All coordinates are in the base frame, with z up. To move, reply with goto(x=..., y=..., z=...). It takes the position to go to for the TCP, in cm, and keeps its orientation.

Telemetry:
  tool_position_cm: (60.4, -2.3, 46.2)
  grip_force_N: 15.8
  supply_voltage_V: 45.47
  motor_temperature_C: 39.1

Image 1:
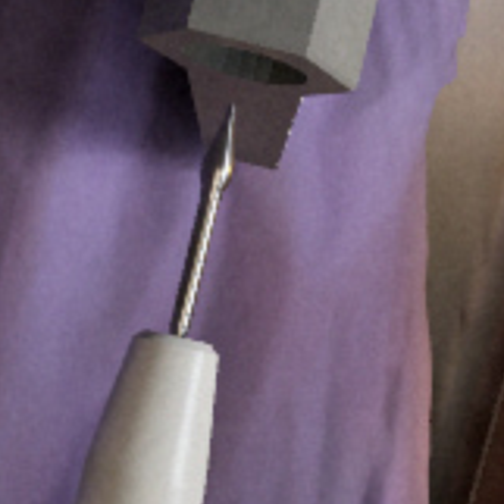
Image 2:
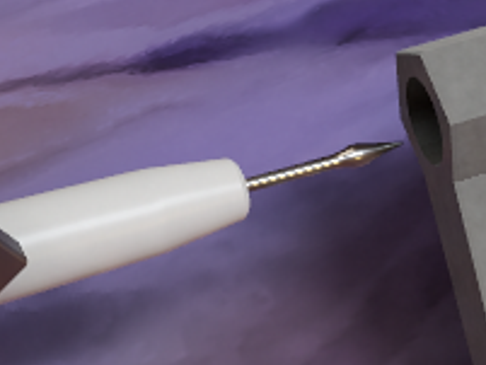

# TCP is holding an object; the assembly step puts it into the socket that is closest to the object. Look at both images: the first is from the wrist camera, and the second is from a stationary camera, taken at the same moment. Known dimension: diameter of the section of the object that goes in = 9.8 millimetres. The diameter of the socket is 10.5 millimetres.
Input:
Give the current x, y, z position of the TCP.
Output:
(60.4, -2.3, 46.2)
